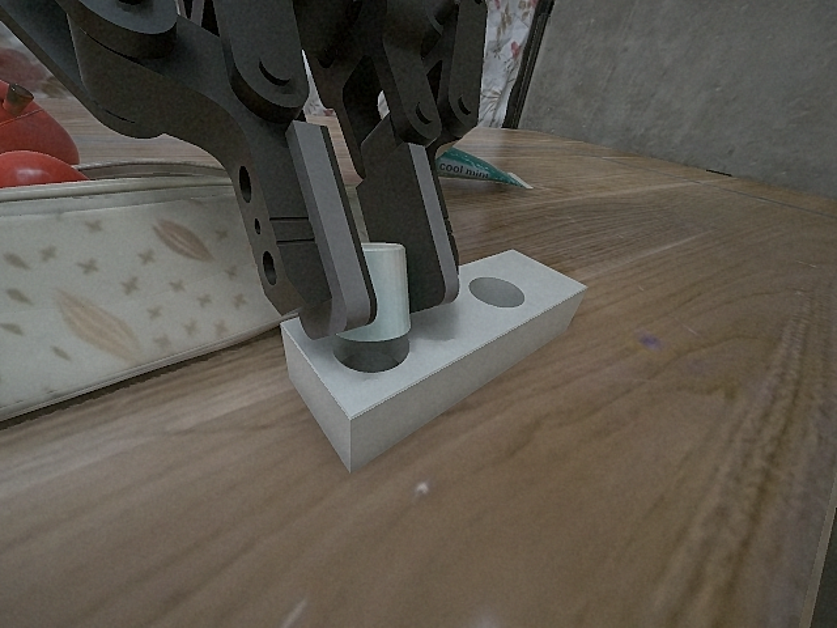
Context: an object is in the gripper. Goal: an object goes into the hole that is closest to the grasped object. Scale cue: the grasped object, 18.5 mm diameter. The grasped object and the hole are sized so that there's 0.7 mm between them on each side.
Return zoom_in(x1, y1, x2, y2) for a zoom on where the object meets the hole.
zoom_in(290, 160, 520, 390)
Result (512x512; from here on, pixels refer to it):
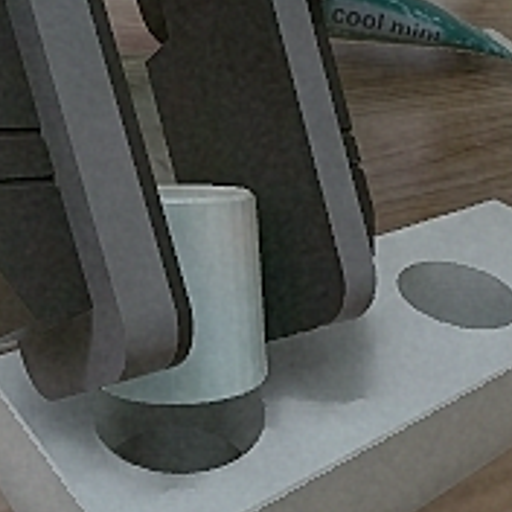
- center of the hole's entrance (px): (180, 410)
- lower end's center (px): (183, 373)
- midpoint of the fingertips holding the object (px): (195, 285)
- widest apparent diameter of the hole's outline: 172 px
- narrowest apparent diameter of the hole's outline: 116 px
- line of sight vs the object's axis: 70.9 degrees
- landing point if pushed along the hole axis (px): (181, 410)
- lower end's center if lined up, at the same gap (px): (182, 373)
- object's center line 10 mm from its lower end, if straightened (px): (187, 298)
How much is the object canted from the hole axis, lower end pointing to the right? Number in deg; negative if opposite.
4.5
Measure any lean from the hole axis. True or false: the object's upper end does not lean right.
true
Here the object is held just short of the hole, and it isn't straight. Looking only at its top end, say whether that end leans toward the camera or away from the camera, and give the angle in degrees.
Away from the camera, 20.0°
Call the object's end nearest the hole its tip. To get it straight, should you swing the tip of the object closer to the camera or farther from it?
farther
